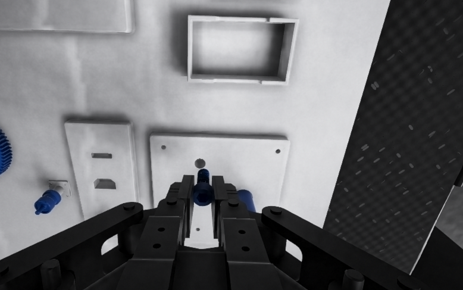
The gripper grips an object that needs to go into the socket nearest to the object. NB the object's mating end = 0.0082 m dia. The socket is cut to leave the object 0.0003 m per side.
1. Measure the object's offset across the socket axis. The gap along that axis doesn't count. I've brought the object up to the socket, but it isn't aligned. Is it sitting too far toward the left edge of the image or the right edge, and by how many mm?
The right edge, 2.9 mm
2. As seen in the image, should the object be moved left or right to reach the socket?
Left
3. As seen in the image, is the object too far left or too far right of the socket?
Too far right
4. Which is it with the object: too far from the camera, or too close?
Too close to the camera, 6.2 mm.
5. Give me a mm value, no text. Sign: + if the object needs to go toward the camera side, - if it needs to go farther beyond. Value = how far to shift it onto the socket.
-6.2
